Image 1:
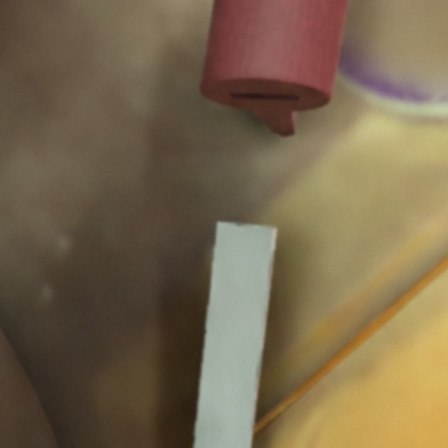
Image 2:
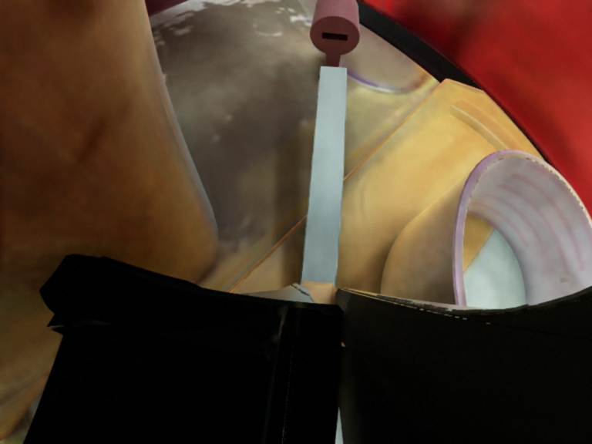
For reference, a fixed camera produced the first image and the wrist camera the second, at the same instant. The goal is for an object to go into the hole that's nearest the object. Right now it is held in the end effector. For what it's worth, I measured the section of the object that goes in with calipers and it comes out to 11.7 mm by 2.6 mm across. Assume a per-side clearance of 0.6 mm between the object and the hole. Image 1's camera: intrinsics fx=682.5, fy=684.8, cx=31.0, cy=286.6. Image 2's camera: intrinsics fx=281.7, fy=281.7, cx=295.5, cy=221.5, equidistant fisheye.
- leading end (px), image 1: [246, 223]
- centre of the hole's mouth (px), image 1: [263, 96]
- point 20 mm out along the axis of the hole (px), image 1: [246, 199]
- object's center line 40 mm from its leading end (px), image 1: [224, 414]
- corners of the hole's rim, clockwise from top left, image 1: [228, 92], [297, 95], [299, 100], [231, 97]
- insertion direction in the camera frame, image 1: [0.15, -0.99, -0.05]
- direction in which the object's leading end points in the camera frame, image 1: [0.06, -0.98, -0.19]
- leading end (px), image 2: [333, 68]
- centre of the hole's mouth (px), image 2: [334, 36]
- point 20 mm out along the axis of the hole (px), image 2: [332, 58]
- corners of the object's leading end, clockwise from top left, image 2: [319, 65], [346, 67], [346, 71], [319, 69]
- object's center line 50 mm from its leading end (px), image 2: [326, 171]
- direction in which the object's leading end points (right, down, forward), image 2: [0.10, -0.97, 0.20]
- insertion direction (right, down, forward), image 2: [0.13, -0.93, 0.35]
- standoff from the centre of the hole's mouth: 24.6 mm
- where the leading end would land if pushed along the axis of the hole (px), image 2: [335, 40]
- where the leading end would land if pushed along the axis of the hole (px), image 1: [267, 99]
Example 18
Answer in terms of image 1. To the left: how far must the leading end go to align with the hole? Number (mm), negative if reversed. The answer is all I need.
0.8
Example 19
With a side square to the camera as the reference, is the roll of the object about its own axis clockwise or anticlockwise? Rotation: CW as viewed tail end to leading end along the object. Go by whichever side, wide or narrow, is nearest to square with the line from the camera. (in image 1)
anticlockwise
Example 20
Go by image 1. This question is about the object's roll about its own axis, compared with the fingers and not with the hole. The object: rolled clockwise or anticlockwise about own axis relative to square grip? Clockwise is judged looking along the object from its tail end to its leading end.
anticlockwise
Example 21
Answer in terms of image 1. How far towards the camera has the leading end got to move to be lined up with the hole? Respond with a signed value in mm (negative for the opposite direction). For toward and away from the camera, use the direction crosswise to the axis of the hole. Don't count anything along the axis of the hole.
2.0
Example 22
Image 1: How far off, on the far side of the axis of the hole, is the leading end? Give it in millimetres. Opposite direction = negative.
2.0
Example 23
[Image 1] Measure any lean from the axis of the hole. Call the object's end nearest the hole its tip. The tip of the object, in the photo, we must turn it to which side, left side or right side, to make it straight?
right
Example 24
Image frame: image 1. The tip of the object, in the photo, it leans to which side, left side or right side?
left
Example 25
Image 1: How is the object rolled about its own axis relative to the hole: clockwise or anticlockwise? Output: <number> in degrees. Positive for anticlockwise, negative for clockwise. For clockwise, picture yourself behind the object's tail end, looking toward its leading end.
2
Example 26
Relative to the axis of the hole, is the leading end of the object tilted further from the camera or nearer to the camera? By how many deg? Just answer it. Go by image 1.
nearer, 9°
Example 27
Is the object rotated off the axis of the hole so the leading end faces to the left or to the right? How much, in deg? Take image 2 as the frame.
left, 1°
